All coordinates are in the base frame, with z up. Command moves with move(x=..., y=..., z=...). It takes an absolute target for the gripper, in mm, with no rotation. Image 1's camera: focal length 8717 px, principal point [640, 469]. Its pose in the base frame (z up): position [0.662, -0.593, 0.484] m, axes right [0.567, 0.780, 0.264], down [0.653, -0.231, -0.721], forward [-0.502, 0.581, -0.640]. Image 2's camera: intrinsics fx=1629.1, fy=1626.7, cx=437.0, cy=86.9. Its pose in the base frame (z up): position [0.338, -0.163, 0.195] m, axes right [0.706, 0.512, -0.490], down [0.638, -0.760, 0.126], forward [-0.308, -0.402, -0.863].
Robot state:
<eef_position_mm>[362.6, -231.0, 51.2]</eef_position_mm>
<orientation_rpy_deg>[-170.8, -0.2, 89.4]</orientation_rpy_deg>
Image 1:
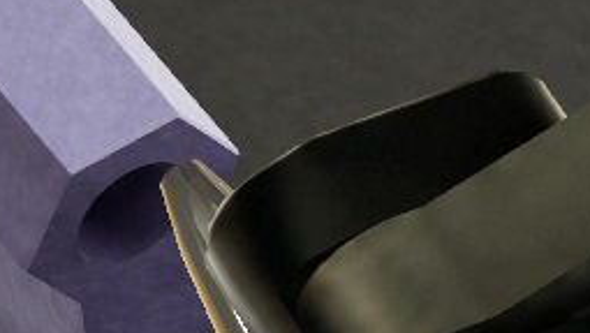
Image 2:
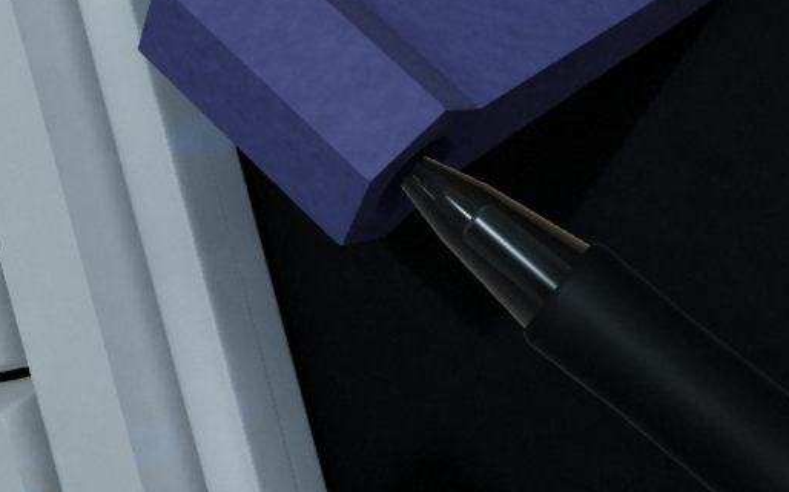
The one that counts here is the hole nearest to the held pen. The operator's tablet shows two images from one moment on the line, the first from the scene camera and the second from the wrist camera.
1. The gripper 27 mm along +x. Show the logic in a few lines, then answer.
Now at [362.6, -231.0, 51.2]
Move by [27.0, 0.0, 0.0]
x: 362.6 + 27.0 = 389.6
y: -231.0 + 0.0 = -231.0
z: 51.2 + 0.0 = 51.2
Answer: move(x=389.6, y=-231.0, z=51.2)
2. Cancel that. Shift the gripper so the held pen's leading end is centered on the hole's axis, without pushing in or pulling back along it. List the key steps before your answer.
Now at [362.6, -231.0, 51.2]
Move by [0.0, -2.5, -4.2]
x: 362.6 + 0.0 = 362.6
y: -231.0 - 2.5 = -233.5
z: 51.2 - 4.2 = 47.0
Answer: move(x=362.6, y=-233.5, z=47.0)
